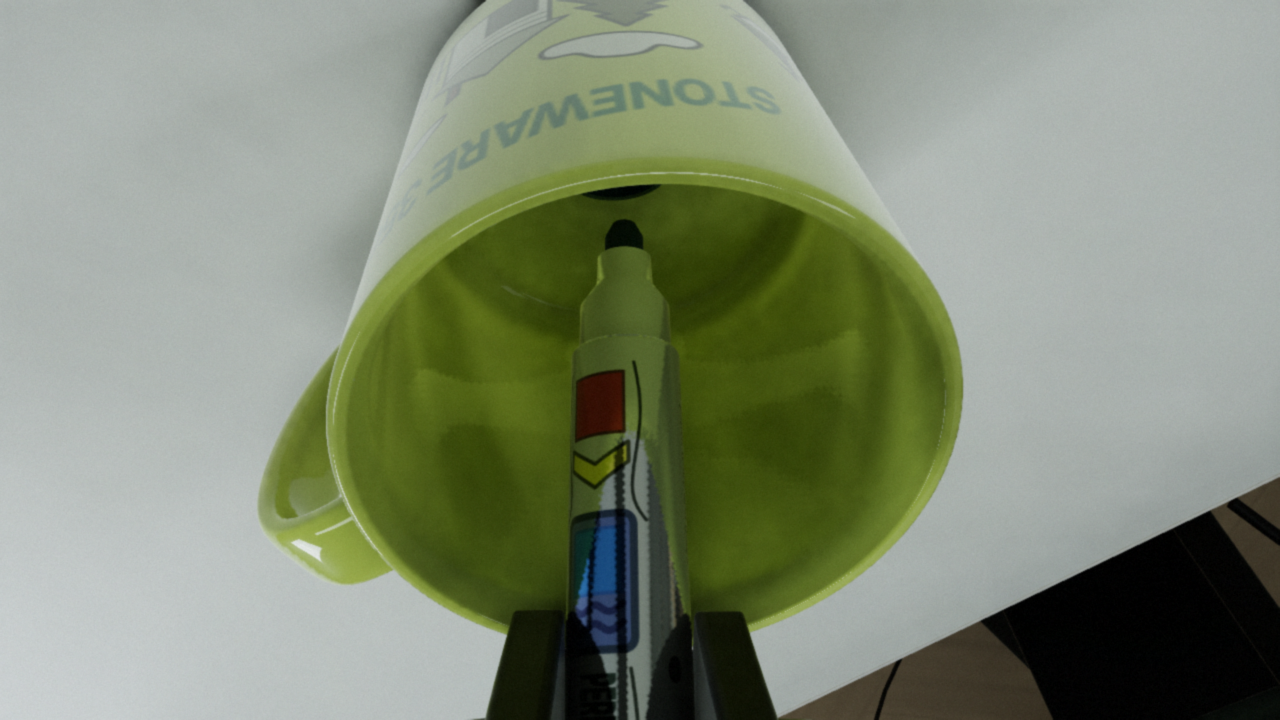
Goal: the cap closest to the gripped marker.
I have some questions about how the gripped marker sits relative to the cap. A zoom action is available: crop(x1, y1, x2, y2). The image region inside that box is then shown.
crop(390, 50, 750, 410)
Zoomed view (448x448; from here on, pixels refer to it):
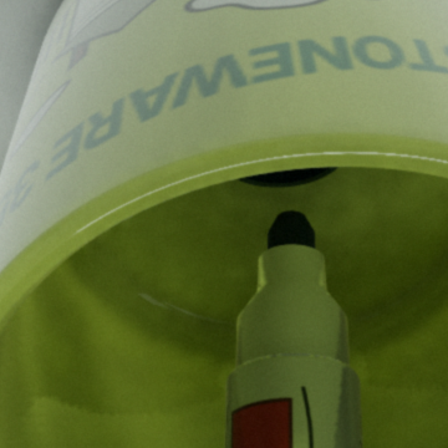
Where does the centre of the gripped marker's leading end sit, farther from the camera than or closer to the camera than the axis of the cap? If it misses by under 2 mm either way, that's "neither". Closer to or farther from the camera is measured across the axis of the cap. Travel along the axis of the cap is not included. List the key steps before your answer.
Leading end at [291, 213], cap at [283, 156]
Gap along the axis ≈ 10.6 mm
Pushed straight in, it lands at [285, 144]
Its miss has a component of 12.2 px closer to the camera
Scale that way ≈ 3.66 px/mm
Offset = 12.2 / 3.66 = 3.3 mm
Final answer: closer
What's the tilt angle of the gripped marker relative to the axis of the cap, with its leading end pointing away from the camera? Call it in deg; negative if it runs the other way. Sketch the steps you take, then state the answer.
If it were straight, the gripped marker would be seen about 63° from end-on
It's seen about 59° from end-on
Its tail end leans 63 - 59 = 4° closer to the camera, so its leading end points farther from the camera
Final answer: 4
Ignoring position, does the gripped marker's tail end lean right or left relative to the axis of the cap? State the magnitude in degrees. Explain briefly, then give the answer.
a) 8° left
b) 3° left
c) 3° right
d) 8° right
Leading end at [291, 213]
30 mm back along its center line: [293, 419]
If it were straight, that would be at [308, 423]
The difference has a component of 14.3 px left
At about 7.89 px/mm, that's 14.3 / 7.89 = 1.8 mm
Its tail end leans asin(1.8 / 30) = 3° that way, so its leading end points right
Final answer: b
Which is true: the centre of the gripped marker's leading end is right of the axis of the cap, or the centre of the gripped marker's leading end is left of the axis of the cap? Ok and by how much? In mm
right, 0.4 mm
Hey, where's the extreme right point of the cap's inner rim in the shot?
[337, 152]
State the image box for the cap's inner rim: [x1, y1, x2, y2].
[229, 128, 336, 183]
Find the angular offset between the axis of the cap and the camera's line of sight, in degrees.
60°
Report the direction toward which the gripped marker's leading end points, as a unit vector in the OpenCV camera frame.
[-0.02, -0.92, 0.39]
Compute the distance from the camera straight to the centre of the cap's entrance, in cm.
17.8 cm
